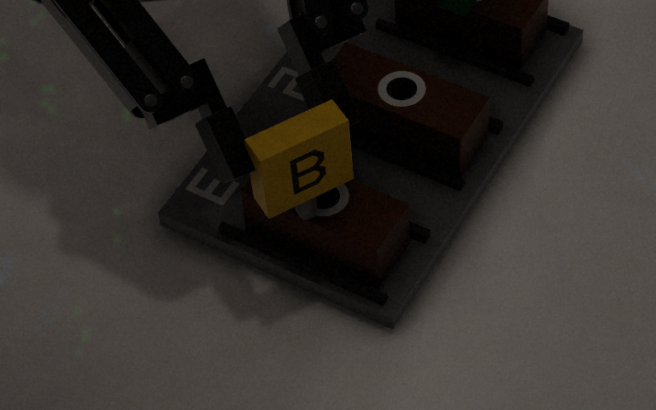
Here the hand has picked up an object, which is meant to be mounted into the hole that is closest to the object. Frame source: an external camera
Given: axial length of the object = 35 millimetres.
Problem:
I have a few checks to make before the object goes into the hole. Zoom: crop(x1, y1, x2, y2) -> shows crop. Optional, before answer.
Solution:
crop(240, 140, 370, 270)
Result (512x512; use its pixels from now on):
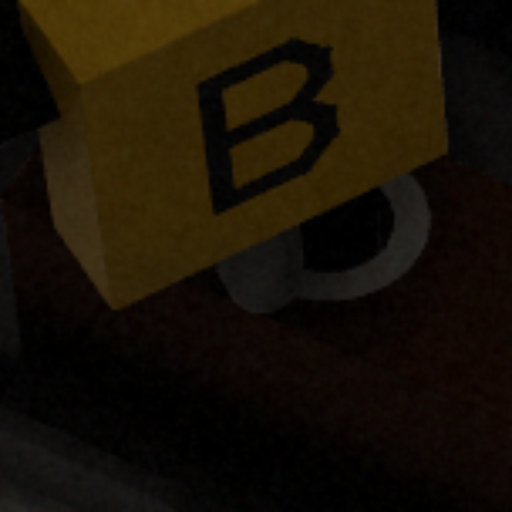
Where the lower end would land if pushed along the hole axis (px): [265, 305]
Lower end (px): [263, 290]
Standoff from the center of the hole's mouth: 1.7 mm
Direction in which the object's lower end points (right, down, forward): [0.07, 0.62, 0.78]
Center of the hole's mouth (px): [329, 222]
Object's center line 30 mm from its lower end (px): [229, 8]
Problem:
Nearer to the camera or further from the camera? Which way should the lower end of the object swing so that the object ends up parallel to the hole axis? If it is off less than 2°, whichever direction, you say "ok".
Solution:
ok
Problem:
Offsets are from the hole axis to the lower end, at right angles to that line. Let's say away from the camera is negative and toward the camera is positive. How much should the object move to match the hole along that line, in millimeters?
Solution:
-6.8 mm
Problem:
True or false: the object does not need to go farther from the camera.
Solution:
False
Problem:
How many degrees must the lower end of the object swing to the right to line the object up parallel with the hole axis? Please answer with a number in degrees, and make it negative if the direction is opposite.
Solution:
-1
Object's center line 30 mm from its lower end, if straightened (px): [237, 9]
